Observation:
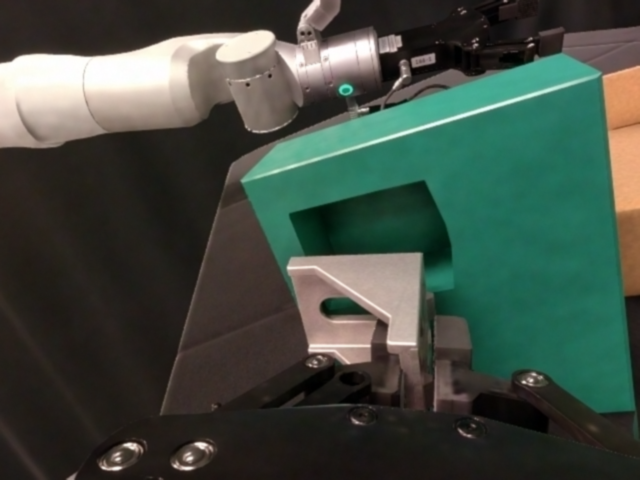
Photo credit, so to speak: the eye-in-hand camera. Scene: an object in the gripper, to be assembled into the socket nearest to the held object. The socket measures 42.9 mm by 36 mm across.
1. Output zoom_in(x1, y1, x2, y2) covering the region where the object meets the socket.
zoom_in(240, 80, 600, 440)
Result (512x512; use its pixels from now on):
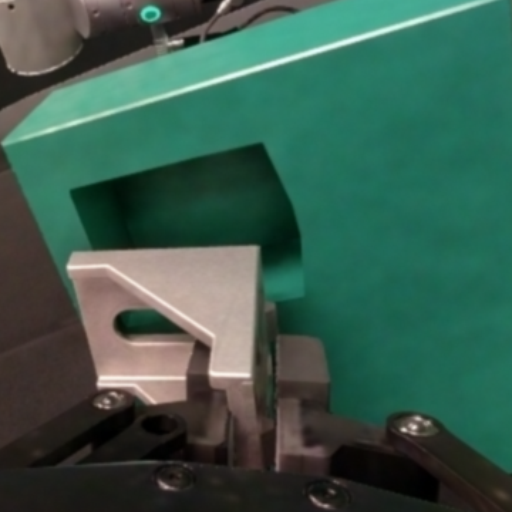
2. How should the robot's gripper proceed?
Turn the object 9° counterclockwise, as seen from its back end. Shift the object 17.1 mm closer to the camera. Then slide it straight in.
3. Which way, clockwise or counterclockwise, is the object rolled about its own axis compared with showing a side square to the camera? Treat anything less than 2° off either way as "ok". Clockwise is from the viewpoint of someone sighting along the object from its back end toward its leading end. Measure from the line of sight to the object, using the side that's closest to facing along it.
counterclockwise
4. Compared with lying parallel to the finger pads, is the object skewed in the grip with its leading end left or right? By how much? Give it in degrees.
0°
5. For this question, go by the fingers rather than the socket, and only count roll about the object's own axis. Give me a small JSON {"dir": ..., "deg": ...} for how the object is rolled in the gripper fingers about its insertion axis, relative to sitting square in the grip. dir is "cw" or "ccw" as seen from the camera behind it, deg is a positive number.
{"dir": "ccw", "deg": 5}
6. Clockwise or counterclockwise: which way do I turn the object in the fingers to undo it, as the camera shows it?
clockwise
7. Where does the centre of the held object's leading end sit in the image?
(177, 309)
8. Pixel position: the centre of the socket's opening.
(191, 242)
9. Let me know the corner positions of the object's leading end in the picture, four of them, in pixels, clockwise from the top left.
(96, 297), (259, 291), (262, 322), (103, 325)
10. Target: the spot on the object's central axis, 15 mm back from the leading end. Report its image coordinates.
(167, 353)
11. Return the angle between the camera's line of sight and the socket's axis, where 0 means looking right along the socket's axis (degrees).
30
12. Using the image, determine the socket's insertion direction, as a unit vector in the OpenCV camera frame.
[0.22, -0.47, 0.85]
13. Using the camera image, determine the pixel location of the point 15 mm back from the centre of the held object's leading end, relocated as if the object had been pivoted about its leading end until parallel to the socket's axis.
(168, 353)
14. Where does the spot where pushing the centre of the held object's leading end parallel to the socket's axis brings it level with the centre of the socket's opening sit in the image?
(178, 308)
